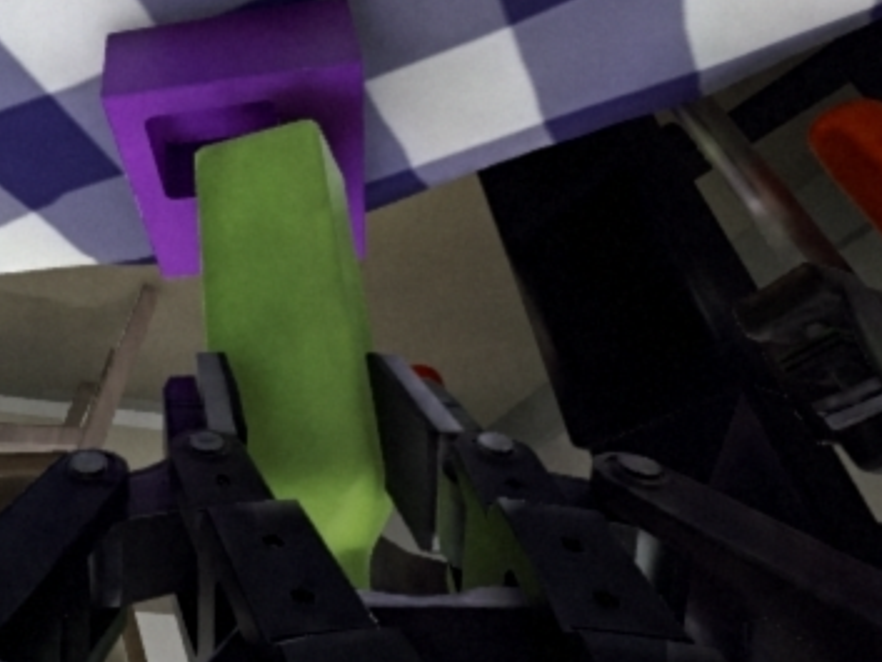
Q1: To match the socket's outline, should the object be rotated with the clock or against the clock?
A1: with
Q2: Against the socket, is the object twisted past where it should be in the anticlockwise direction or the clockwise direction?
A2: anticlockwise
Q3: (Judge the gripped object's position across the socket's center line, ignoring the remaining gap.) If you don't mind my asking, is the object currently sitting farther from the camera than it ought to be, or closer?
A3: closer
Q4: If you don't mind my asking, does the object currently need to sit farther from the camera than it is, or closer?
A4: farther
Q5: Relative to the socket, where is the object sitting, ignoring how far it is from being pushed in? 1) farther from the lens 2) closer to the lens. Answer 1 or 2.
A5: 2
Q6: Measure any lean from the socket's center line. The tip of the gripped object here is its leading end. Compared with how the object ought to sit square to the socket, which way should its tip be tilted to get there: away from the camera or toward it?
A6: Away from the camera
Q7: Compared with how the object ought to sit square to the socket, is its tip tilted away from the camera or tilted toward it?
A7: Toward it
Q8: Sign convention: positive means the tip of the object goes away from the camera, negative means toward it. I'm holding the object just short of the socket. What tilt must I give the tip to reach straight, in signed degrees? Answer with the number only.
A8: 11
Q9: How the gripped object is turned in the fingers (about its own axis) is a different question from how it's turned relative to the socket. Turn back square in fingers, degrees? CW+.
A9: +26°
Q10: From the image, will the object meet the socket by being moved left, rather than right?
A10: Yes
